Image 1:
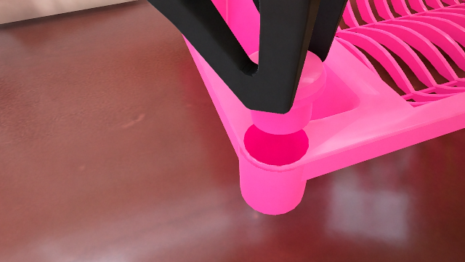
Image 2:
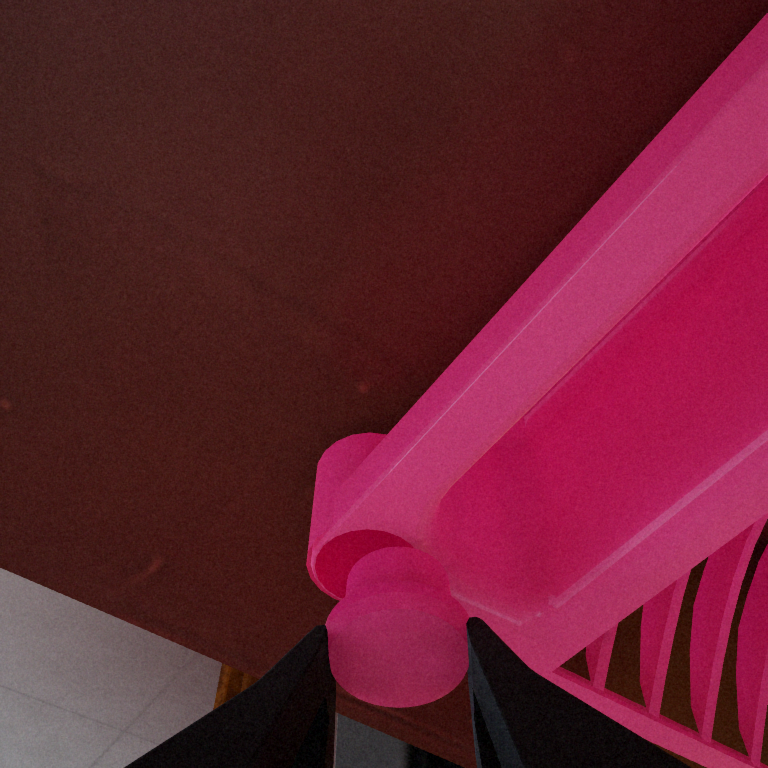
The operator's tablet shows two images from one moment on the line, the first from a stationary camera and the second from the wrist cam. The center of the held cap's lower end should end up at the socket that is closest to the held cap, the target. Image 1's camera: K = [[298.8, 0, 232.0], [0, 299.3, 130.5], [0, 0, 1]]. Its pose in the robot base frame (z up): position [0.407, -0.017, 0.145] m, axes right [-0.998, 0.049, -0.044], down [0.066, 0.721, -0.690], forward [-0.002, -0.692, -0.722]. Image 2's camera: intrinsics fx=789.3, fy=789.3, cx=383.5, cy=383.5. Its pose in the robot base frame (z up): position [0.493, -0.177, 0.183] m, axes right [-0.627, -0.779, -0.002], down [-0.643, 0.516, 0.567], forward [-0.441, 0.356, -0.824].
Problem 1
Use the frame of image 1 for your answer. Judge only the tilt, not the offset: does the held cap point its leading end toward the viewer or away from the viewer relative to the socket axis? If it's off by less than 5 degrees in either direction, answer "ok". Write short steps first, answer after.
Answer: If it were straight, the held cap would be seen about 47° from end-on
It's seen about 49° from end-on
Its tail end leans 49 - 47 = 2° away from the viewer, so its leading end points toward the viewer
Answer: ok
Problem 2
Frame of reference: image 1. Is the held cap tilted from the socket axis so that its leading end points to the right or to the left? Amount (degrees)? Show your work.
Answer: Leading end at [280, 113]
10 mm back along its center line: [280, 91]
If it were straight, that would be at [282, 92]
The difference has a component of 2.5 px to the left
At about 2.92 px/mm, that's 2.5 / 2.92 = 0.9 mm
Its tail end leans asin(0.9 / 10) = 5° that way, so its leading end points to the right
Answer: right, 5 degrees
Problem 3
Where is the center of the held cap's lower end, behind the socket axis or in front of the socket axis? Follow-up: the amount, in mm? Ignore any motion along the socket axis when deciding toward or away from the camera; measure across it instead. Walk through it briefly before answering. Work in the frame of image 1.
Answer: Image 1: leading end at [280, 113], socket at [275, 140]
Image 2: leading end at [398, 586], socket at [368, 567]
Let g be the gap along the axis, d the offset away from image 1's camera, and s the offset to the right in image 1
s ≈ 0.8 mm
In image 1 it looks 9.9 mm out along the axis: 0.67 g + 0.74 d = 9.9
In image 2 it looks 3.7 mm out along the axis: 0.74 g - 0.31 d + 0.6 s = 3.7
Solving: g = 7.2 mm, d = 6.8 mm
Answer: behind, 6.8 mm
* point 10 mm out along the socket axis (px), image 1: [277, 121]
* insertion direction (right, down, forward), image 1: [0.04, 0.69, 0.72]
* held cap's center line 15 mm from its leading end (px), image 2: [398, 640]
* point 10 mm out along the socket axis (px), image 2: [367, 603]
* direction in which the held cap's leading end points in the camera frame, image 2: [0.01, -0.49, 0.87]
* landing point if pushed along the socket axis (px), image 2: [397, 560]
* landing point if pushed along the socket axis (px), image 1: [279, 127]
